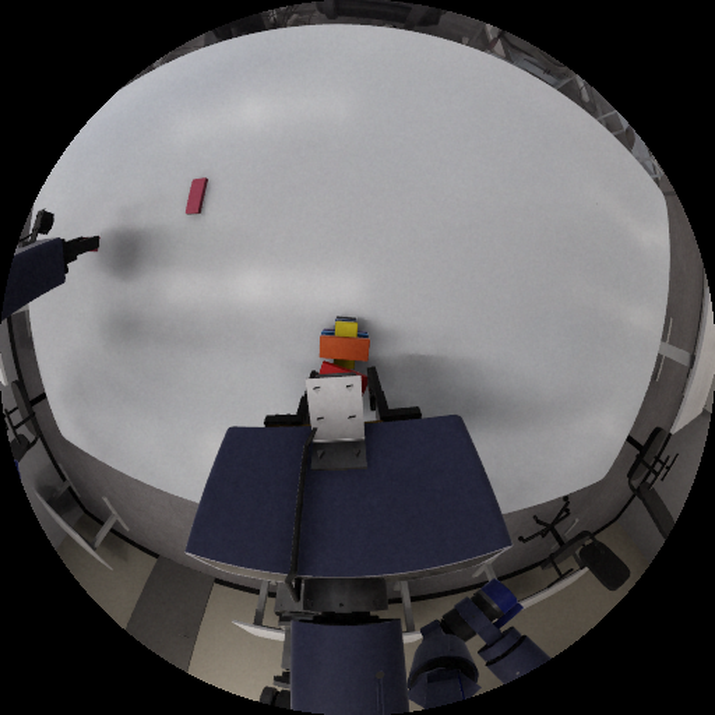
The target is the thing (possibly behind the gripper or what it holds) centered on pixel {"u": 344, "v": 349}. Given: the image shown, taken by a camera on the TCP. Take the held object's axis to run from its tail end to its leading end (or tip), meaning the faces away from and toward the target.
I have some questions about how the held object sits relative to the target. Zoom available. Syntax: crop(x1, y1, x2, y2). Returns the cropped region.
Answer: crop(250, 300, 400, 450)
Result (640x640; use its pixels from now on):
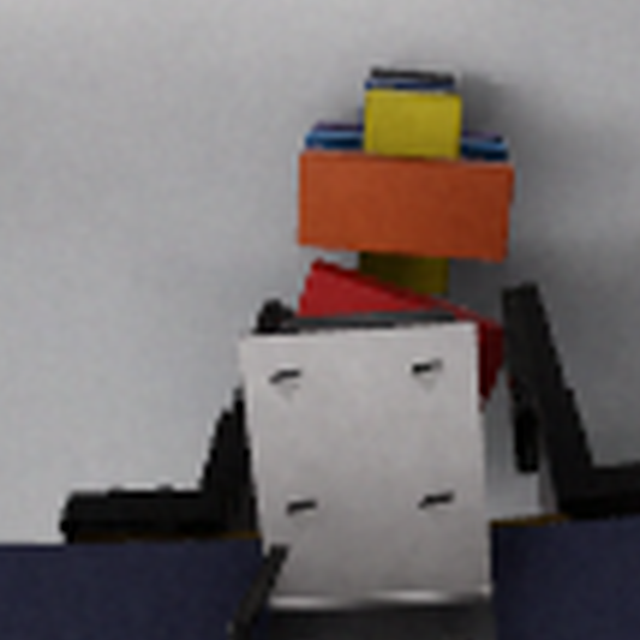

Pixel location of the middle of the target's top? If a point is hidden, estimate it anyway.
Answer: (404, 209)

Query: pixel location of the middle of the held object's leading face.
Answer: (399, 332)

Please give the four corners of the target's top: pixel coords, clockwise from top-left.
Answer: (298, 153), (516, 169), (507, 263), (294, 248)

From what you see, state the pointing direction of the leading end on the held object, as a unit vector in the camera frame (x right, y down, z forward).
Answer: [-0.02, -0.27, 0.96]

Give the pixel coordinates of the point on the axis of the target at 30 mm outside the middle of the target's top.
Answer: (399, 257)

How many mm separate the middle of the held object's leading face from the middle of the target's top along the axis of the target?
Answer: Can't tell exactly from this far: probably 0 to 11 mm. A closer look would help.

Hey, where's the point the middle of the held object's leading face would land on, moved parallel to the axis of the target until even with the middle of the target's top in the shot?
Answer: (399, 329)

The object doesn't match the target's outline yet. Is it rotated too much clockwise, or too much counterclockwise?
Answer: It's rotated too much clockwise.

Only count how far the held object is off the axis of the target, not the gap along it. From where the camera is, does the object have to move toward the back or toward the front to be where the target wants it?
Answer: front

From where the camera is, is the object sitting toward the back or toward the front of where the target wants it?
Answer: back

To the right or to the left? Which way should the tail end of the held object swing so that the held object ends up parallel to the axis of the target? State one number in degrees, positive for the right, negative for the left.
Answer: 0
